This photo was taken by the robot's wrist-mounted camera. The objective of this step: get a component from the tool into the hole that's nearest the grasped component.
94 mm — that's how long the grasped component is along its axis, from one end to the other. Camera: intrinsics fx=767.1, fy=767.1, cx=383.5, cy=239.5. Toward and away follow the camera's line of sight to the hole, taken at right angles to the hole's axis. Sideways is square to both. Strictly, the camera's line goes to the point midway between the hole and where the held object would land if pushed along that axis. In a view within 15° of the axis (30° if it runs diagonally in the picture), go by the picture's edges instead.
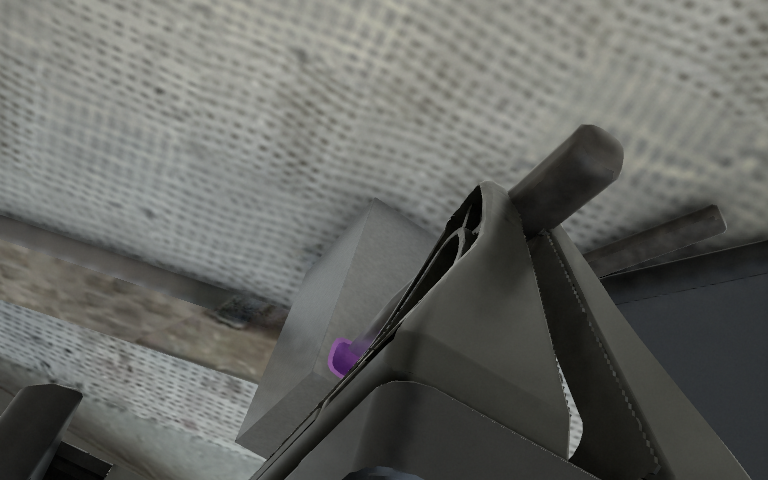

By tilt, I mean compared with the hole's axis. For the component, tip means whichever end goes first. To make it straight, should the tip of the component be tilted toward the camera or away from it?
The tip should be tilted 11° toward the camera.

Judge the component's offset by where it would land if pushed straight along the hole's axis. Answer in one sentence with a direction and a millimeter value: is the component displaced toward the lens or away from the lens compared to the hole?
It is displaced 2 mm away from the lens.
